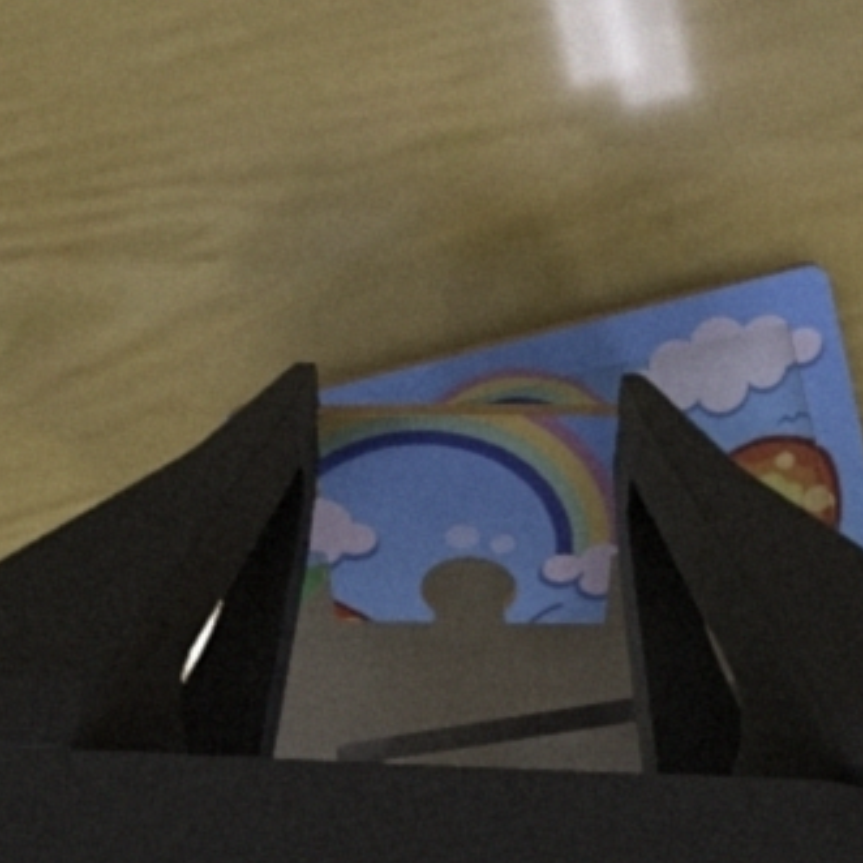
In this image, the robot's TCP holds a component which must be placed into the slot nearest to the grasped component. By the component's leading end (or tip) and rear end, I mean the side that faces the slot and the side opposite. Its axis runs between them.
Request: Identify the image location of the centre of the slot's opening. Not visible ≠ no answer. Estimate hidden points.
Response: (543, 723)

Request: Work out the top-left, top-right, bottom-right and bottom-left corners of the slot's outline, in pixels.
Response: (338, 744), (764, 676), (770, 700), (335, 768)

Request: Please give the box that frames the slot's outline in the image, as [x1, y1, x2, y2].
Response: [335, 676, 770, 768]

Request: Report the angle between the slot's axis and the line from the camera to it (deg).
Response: 36 degrees

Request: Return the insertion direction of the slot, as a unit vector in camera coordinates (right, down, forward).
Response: [0.31, 0.79, 0.52]

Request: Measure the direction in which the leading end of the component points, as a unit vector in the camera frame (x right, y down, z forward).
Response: [0.03, 0.84, 0.55]

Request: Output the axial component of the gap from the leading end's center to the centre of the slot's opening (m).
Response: 0.0260 m

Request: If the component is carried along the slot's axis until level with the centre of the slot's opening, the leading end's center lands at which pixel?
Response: (513, 712)

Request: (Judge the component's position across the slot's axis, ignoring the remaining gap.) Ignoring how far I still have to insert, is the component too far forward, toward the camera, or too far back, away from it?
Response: It's too far back.

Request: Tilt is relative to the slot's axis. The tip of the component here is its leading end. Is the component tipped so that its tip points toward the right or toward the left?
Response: Its tip points toward the left.

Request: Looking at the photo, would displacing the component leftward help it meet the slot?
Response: No

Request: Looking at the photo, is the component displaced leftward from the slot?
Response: Yes

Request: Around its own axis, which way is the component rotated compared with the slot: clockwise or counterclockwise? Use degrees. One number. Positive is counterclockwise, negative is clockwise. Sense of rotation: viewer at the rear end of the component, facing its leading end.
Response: 0
